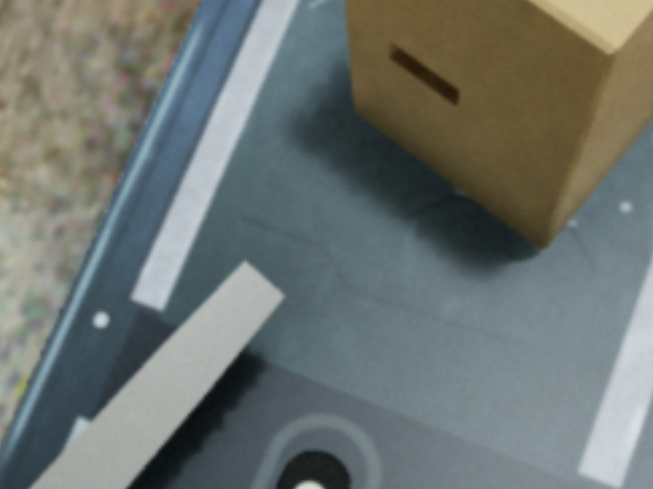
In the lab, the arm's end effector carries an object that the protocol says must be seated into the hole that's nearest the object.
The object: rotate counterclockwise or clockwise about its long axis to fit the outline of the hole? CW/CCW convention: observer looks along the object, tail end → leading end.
counterclockwise
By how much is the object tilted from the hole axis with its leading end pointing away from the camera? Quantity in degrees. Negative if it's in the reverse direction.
-2
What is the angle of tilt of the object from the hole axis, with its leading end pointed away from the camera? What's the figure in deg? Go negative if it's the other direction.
-2
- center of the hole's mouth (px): [423, 73]
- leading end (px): [264, 278]
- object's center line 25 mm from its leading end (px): [107, 456]
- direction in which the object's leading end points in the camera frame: [0.66, -0.74, 0.09]
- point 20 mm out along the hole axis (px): [304, 211]
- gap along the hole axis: 28.0 mm
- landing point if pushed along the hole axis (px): [429, 86]
